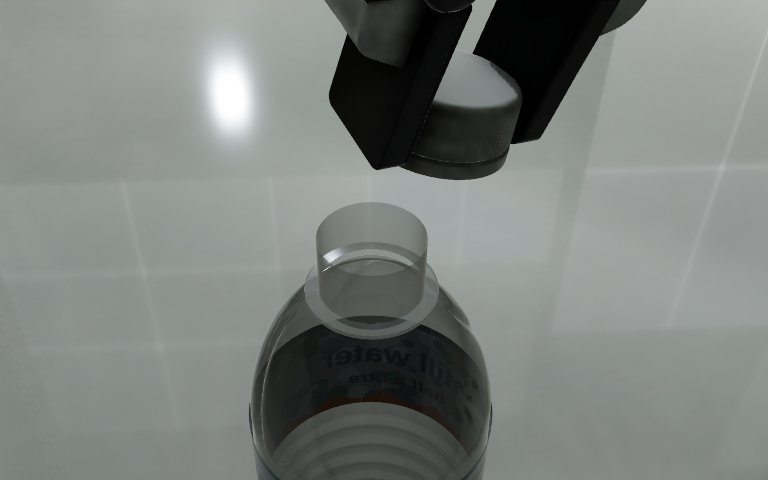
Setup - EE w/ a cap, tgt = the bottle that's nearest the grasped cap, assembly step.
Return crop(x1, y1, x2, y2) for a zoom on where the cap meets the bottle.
crop(200, 20, 620, 440)
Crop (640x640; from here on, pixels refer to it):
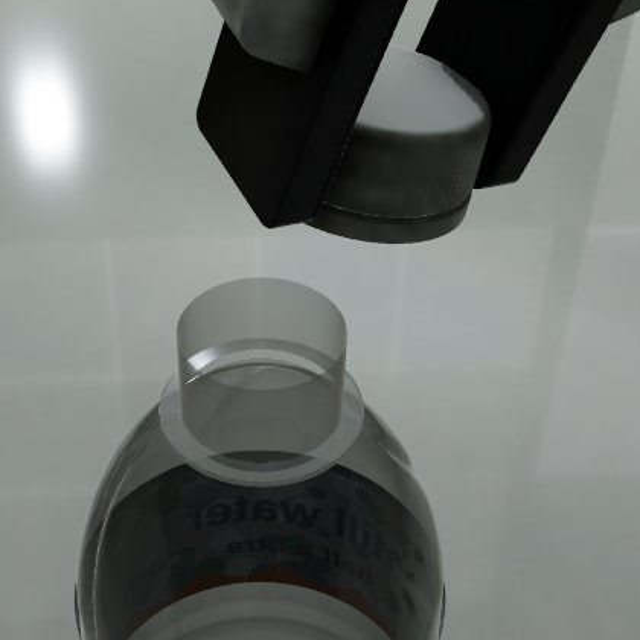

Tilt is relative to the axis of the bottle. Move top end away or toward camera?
toward

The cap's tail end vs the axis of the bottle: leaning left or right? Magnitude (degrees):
right, 9 degrees

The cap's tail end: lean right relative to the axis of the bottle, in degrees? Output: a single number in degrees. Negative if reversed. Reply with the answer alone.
+9
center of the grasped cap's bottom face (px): [356, 183]
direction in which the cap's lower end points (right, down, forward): [-0.18, 0.80, 0.57]
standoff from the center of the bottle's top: 42.0 mm
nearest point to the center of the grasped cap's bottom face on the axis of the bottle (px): [263, 179]
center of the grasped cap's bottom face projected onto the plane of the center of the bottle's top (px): [342, 406]
